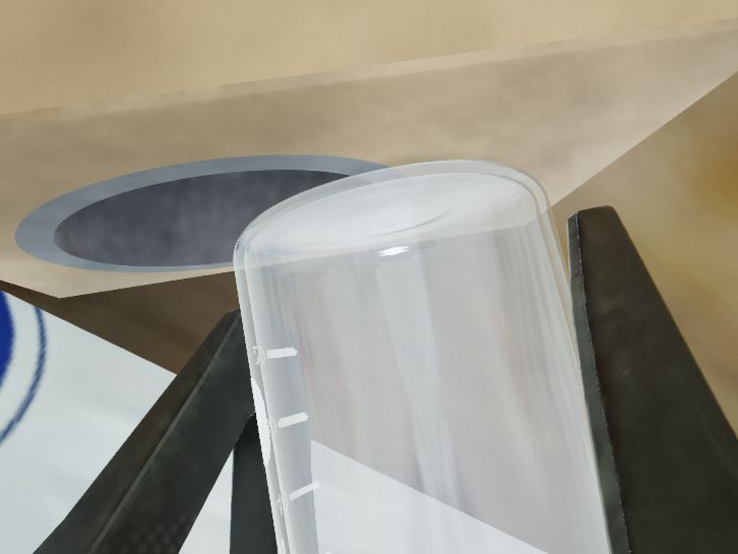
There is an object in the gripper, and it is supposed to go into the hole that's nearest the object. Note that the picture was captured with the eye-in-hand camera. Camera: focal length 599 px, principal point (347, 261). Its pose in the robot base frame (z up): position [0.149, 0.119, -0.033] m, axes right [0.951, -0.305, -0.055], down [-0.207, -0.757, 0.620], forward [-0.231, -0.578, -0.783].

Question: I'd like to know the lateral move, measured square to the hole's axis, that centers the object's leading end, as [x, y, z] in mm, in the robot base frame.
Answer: [-19.5, 4.4, 4.1]
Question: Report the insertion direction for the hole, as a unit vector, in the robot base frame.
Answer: [0.00, 0.68, -0.73]
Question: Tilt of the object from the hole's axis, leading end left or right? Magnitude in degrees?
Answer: 1 degree left
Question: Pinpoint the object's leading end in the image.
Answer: (383, 207)
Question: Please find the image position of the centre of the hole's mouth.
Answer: (230, 228)
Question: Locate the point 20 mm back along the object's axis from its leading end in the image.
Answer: (413, 356)
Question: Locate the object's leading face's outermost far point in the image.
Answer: (373, 239)
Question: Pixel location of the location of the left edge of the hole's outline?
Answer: (69, 254)
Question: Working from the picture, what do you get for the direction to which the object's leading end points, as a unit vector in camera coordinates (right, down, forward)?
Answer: [-0.18, -0.97, 0.18]
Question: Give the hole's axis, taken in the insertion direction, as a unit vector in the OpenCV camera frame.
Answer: [-0.17, -0.97, 0.18]
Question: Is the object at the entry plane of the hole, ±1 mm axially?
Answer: Yes
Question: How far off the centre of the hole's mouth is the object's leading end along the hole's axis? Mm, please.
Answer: 0.4 mm
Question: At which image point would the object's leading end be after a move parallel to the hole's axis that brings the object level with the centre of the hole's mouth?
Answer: (382, 204)
